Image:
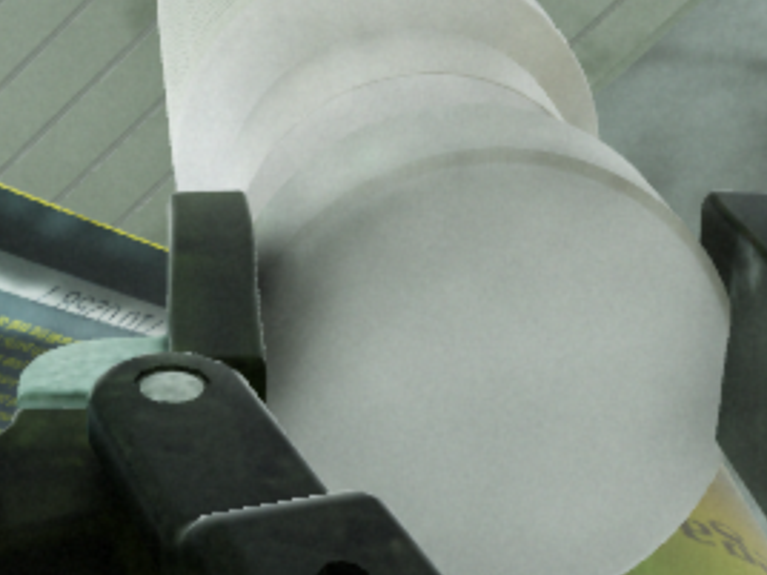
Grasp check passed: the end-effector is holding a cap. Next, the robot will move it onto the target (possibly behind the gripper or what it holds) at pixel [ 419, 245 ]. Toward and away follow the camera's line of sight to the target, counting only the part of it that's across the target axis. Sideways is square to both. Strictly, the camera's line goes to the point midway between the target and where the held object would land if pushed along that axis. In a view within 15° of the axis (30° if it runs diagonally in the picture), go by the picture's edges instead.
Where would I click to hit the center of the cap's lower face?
[456, 328]

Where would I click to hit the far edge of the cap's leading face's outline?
[535, 524]

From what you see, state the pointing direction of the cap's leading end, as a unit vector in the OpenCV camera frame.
[0.00, -0.26, 0.97]

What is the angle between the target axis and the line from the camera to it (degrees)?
28°

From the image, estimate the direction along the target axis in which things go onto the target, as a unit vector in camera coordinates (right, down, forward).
[-0.03, -0.36, 0.93]

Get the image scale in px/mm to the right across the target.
9.2

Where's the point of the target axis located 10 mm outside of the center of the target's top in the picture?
[436, 288]

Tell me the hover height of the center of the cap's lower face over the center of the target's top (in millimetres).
19 mm

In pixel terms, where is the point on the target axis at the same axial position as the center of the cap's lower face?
[453, 329]

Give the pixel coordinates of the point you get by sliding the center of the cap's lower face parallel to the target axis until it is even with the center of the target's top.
[423, 245]

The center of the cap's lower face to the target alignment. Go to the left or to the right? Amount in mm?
0 mm

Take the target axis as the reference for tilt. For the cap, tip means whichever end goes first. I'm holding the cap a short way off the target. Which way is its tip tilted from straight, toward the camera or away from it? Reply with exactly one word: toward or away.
away

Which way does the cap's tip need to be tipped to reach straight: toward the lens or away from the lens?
Toward the lens, by 6°.
